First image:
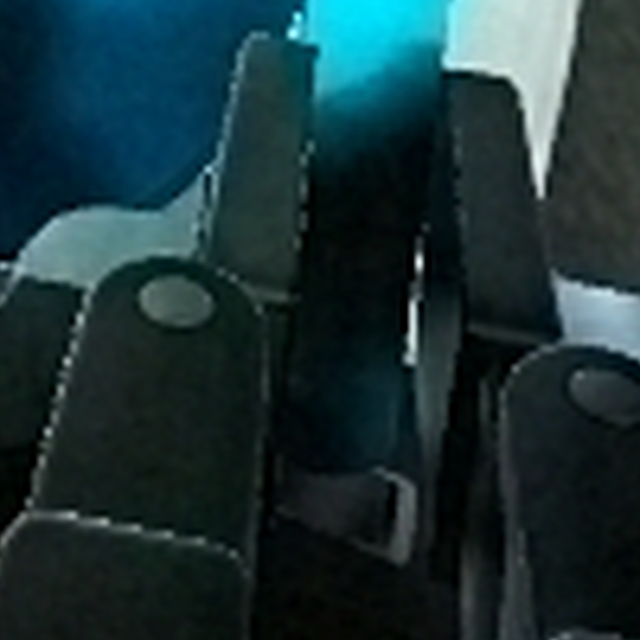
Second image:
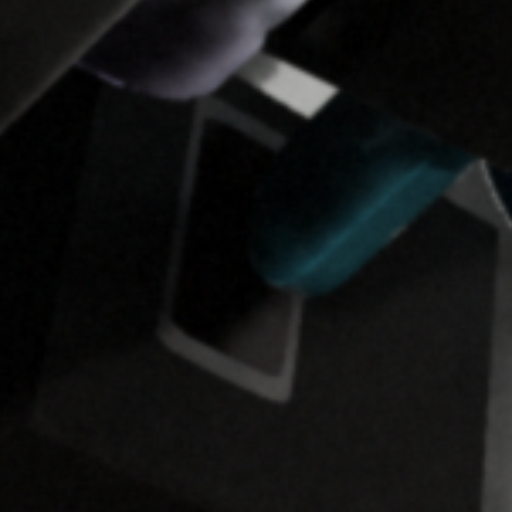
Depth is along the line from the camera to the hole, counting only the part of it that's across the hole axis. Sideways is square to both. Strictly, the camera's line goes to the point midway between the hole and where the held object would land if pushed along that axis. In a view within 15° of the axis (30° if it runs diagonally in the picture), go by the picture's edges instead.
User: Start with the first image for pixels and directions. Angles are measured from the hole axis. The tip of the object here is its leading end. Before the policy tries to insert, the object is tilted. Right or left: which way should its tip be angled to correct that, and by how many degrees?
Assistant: Left, 10 degrees
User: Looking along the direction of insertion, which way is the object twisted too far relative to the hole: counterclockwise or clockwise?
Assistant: counterclockwise
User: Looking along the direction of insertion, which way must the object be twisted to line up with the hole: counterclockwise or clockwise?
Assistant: clockwise
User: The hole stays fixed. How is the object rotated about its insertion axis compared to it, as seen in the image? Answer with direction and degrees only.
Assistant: counterclockwise 5 degrees
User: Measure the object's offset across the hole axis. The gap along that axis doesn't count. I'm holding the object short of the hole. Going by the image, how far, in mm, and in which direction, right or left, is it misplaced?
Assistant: 1.4 mm, right
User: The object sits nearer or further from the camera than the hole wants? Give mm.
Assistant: Further, 0.9 mm.
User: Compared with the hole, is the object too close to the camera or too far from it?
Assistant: Too far
